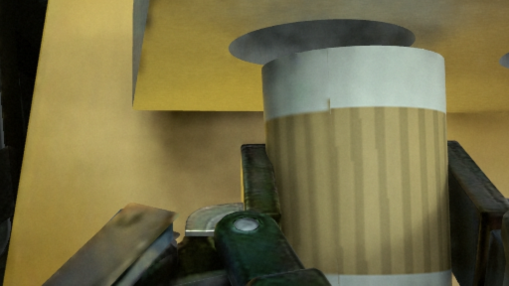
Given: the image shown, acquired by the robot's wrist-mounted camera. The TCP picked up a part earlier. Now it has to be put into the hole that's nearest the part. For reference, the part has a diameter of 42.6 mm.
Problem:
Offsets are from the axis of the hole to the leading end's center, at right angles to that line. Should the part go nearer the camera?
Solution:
Yes
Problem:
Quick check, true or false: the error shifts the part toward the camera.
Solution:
False
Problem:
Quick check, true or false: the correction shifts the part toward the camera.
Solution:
True
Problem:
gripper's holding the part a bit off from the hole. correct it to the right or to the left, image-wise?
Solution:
to the left
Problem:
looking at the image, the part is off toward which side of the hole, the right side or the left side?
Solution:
the right side
